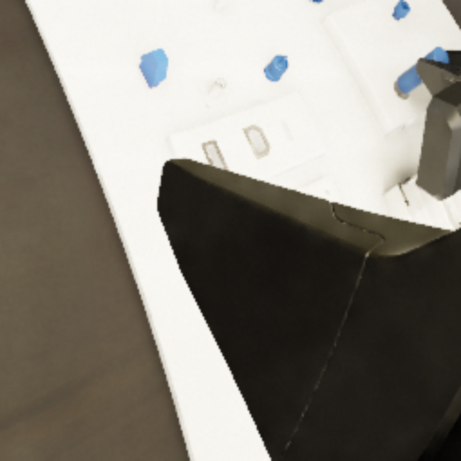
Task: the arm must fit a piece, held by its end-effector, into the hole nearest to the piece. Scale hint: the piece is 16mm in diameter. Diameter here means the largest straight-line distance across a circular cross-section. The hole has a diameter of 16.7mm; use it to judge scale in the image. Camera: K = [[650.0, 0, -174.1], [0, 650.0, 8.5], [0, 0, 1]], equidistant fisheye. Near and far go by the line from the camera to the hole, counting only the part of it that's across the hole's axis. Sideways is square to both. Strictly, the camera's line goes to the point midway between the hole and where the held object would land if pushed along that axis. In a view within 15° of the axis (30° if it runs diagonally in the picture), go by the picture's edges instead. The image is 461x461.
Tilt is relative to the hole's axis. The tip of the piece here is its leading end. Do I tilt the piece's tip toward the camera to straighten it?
Yes.
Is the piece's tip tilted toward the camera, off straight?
No.
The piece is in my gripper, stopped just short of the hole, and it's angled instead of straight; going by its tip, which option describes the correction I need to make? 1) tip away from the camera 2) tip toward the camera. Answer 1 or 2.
2
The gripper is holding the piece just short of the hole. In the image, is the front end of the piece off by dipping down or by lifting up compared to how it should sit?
up
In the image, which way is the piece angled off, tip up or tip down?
Tip up
